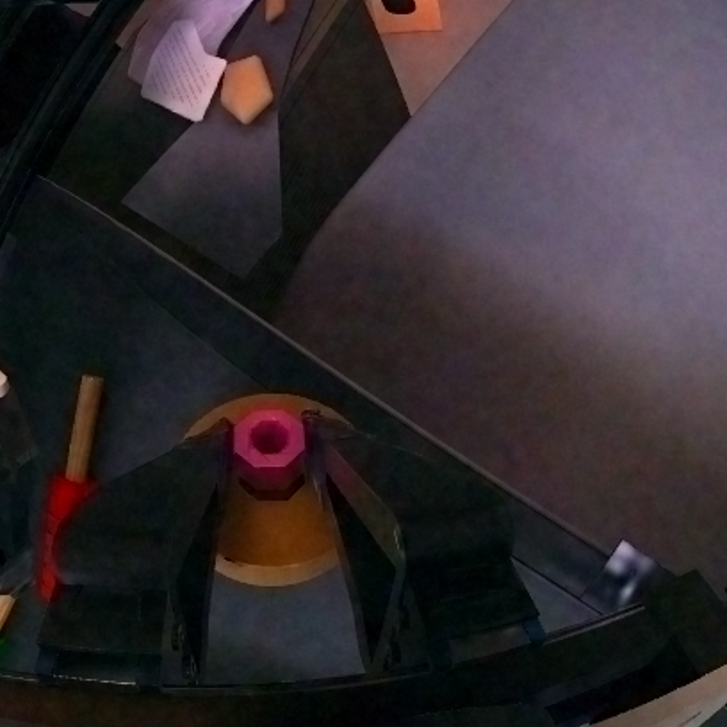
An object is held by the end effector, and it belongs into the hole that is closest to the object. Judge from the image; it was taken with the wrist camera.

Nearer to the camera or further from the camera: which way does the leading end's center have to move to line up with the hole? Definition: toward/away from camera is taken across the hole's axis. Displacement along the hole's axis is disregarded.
Nearer
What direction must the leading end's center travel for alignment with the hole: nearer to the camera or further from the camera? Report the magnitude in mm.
2 mm nearer
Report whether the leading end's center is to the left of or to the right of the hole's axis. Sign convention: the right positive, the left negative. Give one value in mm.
0
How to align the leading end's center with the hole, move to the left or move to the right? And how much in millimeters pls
0 mm
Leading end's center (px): (270, 461)
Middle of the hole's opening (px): (271, 471)
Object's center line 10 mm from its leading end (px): (269, 443)
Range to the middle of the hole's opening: 15.3 cm
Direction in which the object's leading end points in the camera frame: [0.02, 0.71, 0.70]
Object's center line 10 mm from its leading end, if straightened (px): (269, 443)
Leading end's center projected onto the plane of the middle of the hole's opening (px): (270, 466)
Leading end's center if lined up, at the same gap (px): (271, 466)
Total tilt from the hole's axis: 0°
